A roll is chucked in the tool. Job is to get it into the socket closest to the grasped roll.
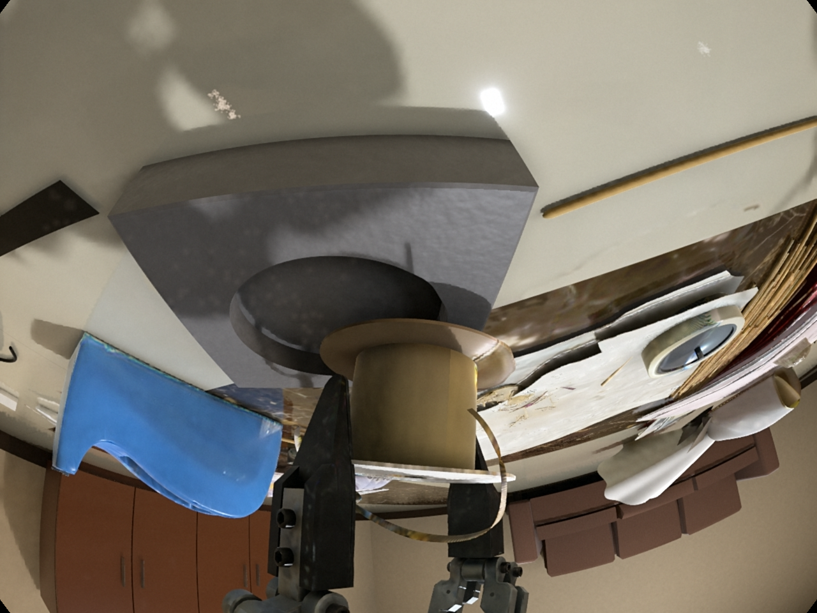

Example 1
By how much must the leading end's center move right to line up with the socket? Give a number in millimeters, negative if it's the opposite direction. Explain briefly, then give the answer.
Leading end at [417, 366], socket at [339, 331]
Gap along the axis ≈ 8.3 mm
Pushed straight in, it lands at [415, 347]
Its miss has a component of 76.2 px right
Scale that way ≈ 2.62 px/mm
Offset = 76.2 / 2.62 = 29.1 mm
Answer: -29.1
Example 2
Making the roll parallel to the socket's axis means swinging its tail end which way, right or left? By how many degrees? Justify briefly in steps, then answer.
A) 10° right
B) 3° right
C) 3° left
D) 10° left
Leading end at [417, 366]
50 mm back along its center line: [406, 496]
If it were straight, that would be at [431, 496]
The difference has a component of 24.1 px left
At about 2.91 px/mm, that's 24.1 / 2.91 = 8.3 mm
Its tail end leans asin(8.3 / 50) = 10° that way, so its leading end points right
Answer: A
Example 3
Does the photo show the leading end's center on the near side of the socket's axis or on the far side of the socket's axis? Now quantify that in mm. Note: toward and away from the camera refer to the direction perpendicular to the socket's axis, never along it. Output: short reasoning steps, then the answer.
Leading end at [417, 366], socket at [339, 331]
Gap along the axis ≈ 8.3 mm
Pushed straight in, it lands at [415, 347]
Its miss has a component of 18.8 px to the far side
Scale that way ≈ 1.3 px/mm
Offset = 18.8 / 1.3 = 14.5 mm
Answer: far side, 14.5 mm
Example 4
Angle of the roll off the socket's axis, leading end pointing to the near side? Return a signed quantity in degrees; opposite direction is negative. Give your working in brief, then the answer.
If it were straight, the roll would be seen about 65° from end-on
It's seen about 69° from end-on
Its tail end leans 69 - 65 = 4° to the far side, so its leading end points to the near side
Answer: +4
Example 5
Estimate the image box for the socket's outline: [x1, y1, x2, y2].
[229, 256, 446, 375]
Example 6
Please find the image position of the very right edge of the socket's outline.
[448, 327]
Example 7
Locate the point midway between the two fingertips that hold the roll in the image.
[413, 397]
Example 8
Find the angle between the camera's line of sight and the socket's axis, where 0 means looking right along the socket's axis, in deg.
59°
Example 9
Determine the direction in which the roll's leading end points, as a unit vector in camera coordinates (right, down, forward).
[0.09, -0.85, 0.51]
